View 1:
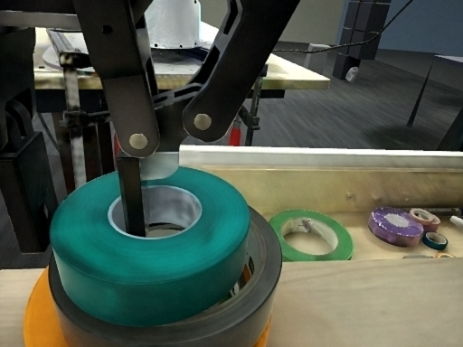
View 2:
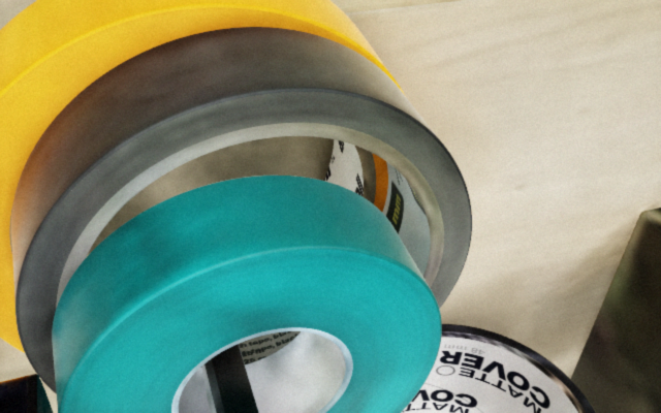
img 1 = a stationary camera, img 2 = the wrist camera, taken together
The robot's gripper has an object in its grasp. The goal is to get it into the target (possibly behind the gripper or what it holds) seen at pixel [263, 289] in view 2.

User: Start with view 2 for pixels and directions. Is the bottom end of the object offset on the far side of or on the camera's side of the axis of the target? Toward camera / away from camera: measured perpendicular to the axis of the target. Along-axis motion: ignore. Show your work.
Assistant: View 2: leading end at [240, 315], target at [263, 289]
View 1: leading end at [158, 247], target at [171, 241]
Let g be the gap along the axis, d the offset away from view 2's camera, and s the offset to the right in view 2
s ≈ -6.2 mm
In view 2 it looks 3.1 mm out along the axis: 0.75 g + 0.66 d + 0.02 s = 3.1
In view 1 it looks -2.1 mm out along the axis: 0.75 g - 0.65 d + 0.12 s = -2.1
Solving: g = 1.2 mm, d = 3.5 mm
So: far side
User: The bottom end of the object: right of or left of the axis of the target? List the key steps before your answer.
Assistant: Leading end at [240, 315], target at [263, 289]
Gap along the axis ≈ 1.2 mm
Pushed straight in, it lands at [238, 311]
Its miss has a component of 30.5 px left
Scale that way ≈ 4.91 px/mm
Offset = 30.5 / 4.91 = 6.2 mm
So: left
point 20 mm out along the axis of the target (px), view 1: [171, 203]
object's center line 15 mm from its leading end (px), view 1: [156, 218]
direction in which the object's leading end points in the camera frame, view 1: [-0.07, 0.87, 0.49]
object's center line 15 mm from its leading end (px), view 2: [258, 372]
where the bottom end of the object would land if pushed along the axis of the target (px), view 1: [158, 249]
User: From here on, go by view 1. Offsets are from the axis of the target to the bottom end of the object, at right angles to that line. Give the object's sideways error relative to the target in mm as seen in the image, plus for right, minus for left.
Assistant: -5.6 mm
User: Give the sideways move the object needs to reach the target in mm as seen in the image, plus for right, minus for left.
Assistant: +5.6 mm
